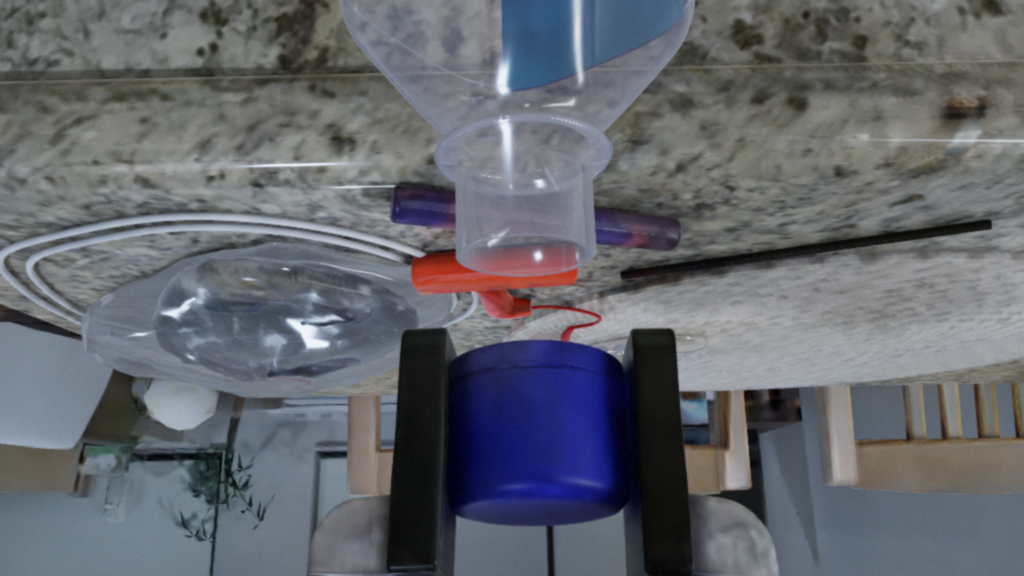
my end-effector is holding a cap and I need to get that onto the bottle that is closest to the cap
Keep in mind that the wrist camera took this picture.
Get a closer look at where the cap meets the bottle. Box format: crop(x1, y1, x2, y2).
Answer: crop(290, 86, 780, 576)
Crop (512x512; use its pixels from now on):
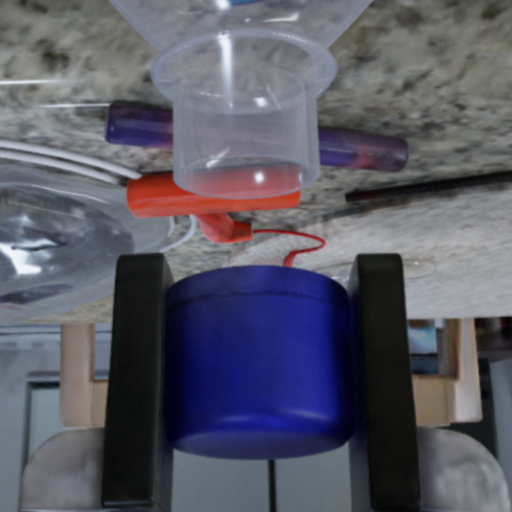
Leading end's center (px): [254, 300]
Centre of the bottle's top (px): [246, 178]
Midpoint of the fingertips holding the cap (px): [254, 272]
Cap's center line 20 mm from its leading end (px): [257, 423]
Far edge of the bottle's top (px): [247, 199]
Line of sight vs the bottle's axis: 71°
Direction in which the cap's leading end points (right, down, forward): [-0.01, -0.89, 0.45]
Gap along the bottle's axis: 21 mm
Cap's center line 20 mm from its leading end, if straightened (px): [257, 426]
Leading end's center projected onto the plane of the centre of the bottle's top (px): [251, 179]
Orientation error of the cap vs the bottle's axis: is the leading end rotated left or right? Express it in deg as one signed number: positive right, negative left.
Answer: 0
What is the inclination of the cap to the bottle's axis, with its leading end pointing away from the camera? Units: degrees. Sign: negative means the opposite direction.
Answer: 11
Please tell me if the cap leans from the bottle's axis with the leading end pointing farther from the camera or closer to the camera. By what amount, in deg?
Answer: Farther, 11°
